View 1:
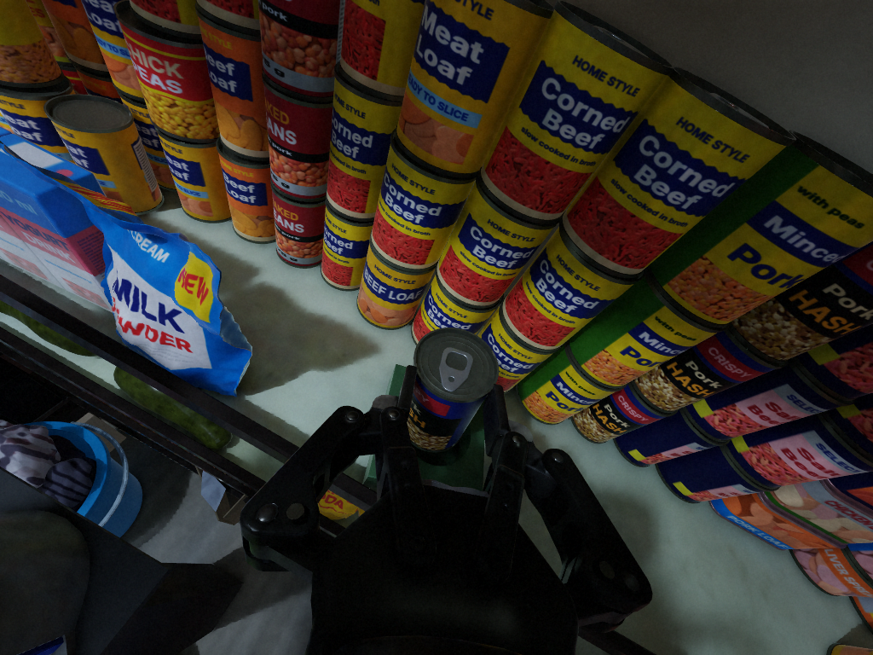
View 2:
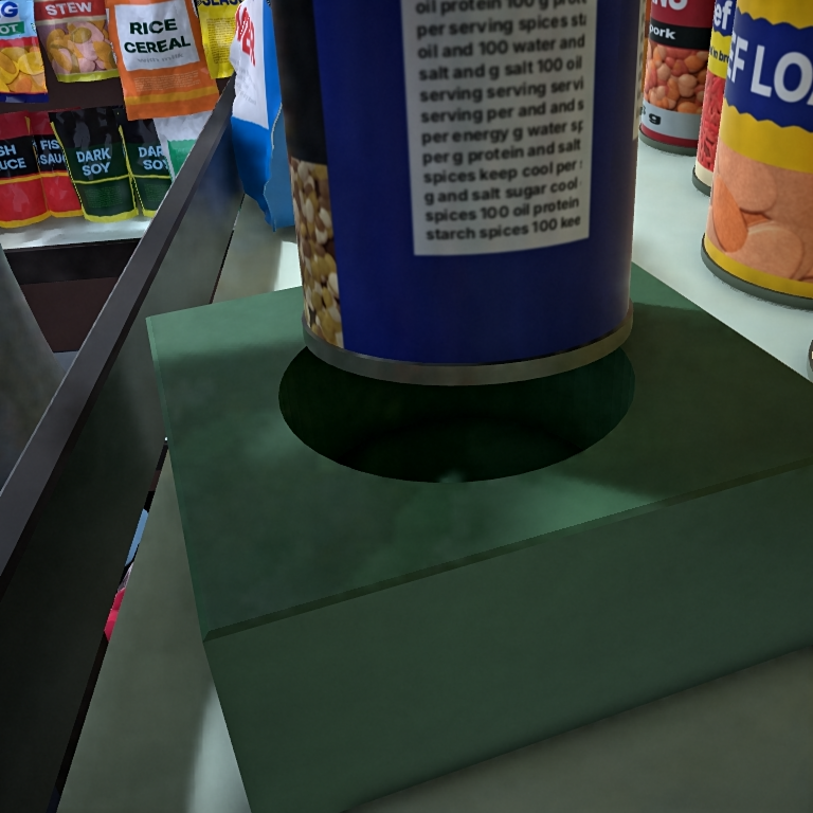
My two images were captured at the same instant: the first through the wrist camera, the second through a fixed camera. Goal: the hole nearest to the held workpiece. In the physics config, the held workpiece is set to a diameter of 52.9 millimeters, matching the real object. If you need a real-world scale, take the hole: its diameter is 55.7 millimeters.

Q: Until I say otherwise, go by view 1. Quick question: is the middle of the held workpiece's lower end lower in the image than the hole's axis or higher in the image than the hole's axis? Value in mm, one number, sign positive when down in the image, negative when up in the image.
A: -6

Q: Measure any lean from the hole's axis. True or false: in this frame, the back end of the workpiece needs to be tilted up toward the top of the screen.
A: False

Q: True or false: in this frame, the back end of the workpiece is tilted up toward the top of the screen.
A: True

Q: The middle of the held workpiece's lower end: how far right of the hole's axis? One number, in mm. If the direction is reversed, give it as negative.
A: -6

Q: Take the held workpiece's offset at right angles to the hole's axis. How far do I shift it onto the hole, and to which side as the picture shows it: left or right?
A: 6 mm to the right

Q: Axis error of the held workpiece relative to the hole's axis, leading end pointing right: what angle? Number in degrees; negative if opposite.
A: 6

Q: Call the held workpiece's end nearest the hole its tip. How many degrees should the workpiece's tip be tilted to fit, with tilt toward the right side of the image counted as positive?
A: -6°

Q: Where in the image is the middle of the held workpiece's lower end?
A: [432, 418]

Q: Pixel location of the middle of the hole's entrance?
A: [438, 429]

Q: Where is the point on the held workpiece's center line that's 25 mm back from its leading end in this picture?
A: [438, 404]

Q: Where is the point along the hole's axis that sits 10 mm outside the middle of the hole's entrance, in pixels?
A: [442, 424]

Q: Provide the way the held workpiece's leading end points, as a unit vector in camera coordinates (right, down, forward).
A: [-0.19, 0.64, 0.74]

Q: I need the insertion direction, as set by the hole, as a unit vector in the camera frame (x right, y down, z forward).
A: [-0.30, 0.57, 0.77]

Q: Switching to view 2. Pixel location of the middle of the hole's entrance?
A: [454, 374]

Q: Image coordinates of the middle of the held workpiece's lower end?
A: [465, 320]

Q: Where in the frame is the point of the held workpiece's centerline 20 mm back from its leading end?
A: [461, 196]

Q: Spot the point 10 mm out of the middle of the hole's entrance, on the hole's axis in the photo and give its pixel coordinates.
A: [451, 317]

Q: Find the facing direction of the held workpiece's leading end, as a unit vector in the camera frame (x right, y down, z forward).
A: [0.06, 0.90, 0.42]

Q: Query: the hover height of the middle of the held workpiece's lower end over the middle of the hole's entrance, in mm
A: 5

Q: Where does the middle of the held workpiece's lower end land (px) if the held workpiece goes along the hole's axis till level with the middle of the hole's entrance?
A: [466, 347]

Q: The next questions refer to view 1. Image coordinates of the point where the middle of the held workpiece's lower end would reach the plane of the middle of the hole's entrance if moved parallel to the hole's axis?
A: [430, 421]

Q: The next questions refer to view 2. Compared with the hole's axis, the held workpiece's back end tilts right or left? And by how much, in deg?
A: 1° right
